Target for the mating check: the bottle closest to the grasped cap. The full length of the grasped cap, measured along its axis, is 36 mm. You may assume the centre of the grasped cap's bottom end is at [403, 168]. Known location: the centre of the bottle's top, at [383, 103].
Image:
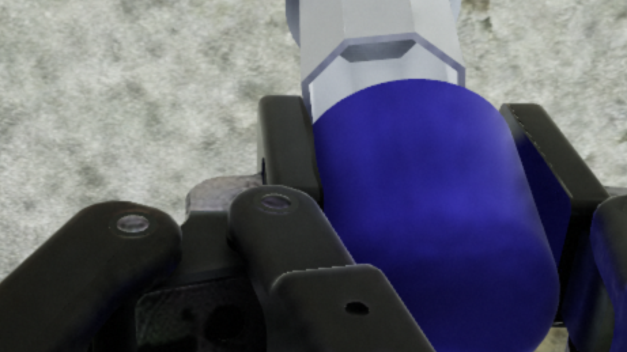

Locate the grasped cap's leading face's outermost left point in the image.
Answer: [296, 185]
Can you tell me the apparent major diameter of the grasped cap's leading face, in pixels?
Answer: 221
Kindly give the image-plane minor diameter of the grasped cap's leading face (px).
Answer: 164
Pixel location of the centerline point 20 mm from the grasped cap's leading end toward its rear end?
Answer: [421, 253]
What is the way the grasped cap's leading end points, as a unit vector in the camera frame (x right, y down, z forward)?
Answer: [0.02, -0.64, 0.77]
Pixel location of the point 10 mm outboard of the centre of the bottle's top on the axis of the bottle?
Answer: [387, 137]
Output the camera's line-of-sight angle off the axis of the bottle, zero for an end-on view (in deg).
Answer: 37
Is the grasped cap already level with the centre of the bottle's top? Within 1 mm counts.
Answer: No
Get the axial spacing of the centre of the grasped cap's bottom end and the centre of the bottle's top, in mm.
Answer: 15.4
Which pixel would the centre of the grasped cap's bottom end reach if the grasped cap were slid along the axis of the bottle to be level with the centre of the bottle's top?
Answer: [395, 112]
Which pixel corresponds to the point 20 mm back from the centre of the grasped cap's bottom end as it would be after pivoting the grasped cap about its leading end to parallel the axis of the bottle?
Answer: [416, 253]
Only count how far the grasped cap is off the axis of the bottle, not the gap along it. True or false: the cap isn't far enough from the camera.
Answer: False
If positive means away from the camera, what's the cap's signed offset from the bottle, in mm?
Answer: +2.5 mm
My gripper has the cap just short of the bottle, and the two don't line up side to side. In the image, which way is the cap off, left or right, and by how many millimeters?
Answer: Right, 1.9 mm
